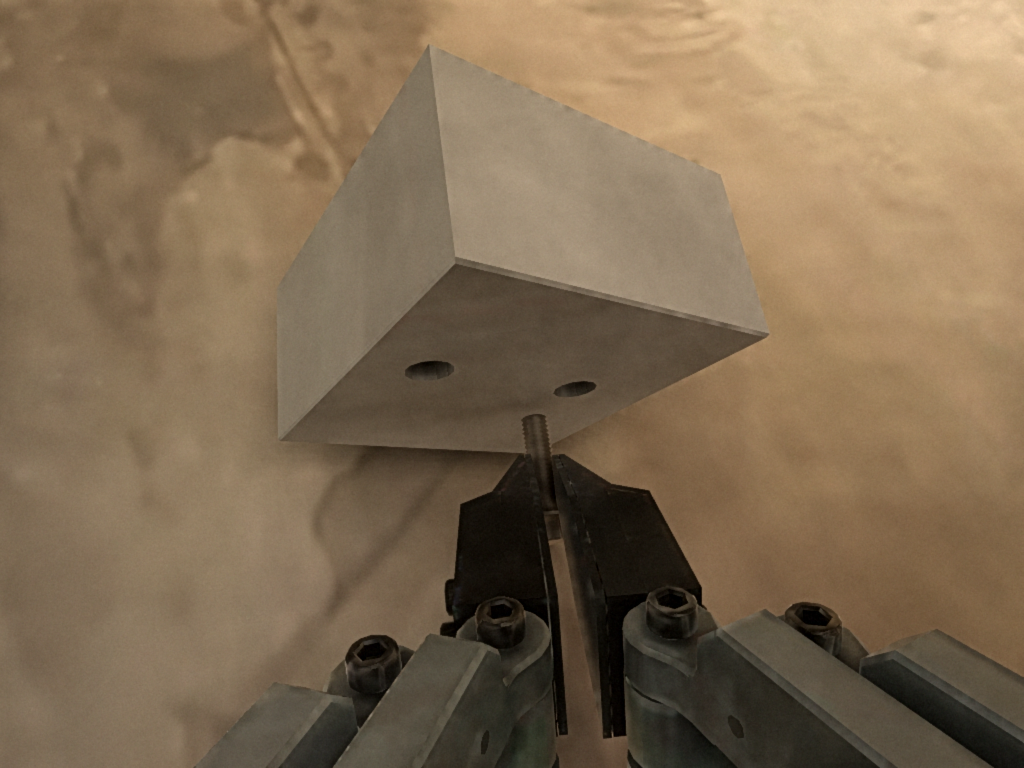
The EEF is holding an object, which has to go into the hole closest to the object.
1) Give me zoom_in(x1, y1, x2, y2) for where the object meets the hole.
zoom_in(430, 320, 650, 540)
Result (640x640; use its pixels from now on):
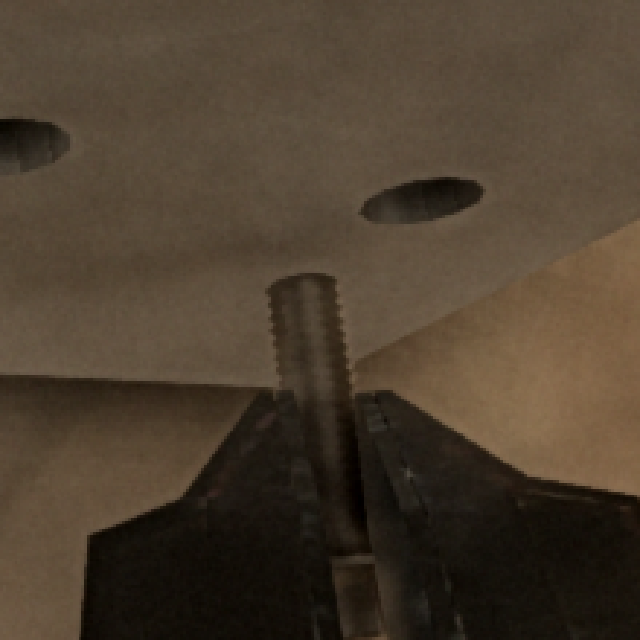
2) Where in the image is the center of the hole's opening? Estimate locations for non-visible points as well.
(421, 202)
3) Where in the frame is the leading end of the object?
(301, 283)
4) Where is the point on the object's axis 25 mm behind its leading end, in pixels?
(351, 626)
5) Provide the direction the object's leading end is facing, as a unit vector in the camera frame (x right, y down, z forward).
[-0.13, -0.93, 0.35]
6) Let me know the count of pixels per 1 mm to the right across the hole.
13.8
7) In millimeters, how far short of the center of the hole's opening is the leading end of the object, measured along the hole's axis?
4 mm
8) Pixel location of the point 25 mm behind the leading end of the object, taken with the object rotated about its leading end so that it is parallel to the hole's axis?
(355, 625)
